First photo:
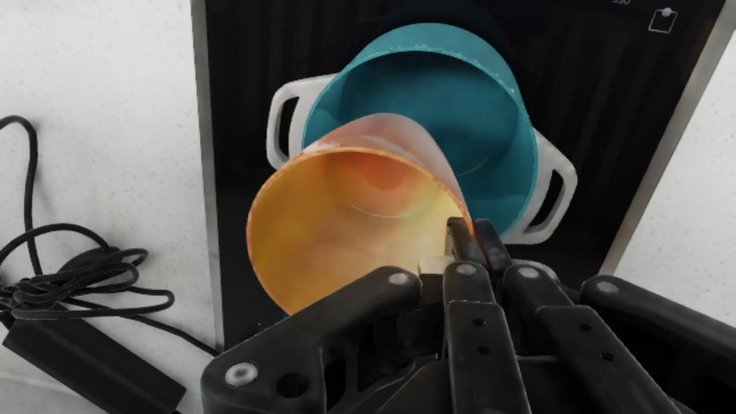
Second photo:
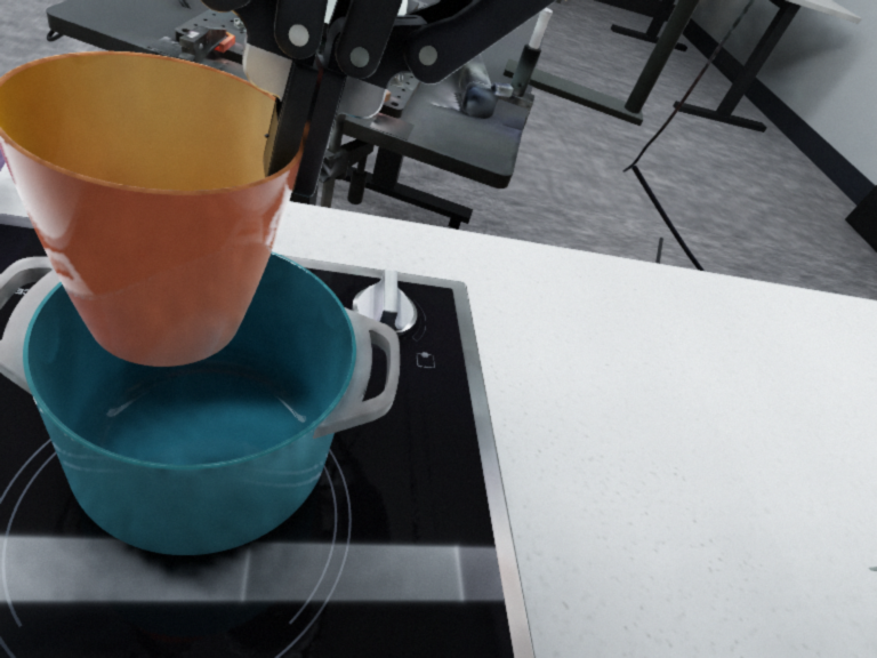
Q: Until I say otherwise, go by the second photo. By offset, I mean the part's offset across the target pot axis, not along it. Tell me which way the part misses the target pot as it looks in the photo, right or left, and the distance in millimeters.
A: Left, 12.6 millimeters

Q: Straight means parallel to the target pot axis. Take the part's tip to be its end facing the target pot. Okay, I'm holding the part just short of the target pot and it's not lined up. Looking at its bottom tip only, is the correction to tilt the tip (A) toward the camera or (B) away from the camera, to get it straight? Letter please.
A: B

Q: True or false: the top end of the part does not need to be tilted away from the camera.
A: True

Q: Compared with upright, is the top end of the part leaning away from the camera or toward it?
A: away

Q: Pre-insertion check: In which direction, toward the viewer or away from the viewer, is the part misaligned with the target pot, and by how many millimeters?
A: Away from the viewer, 5.0 mm

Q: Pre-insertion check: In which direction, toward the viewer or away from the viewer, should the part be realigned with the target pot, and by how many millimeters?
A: Toward the viewer, 5.0 mm

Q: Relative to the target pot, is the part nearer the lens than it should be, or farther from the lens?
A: Farther
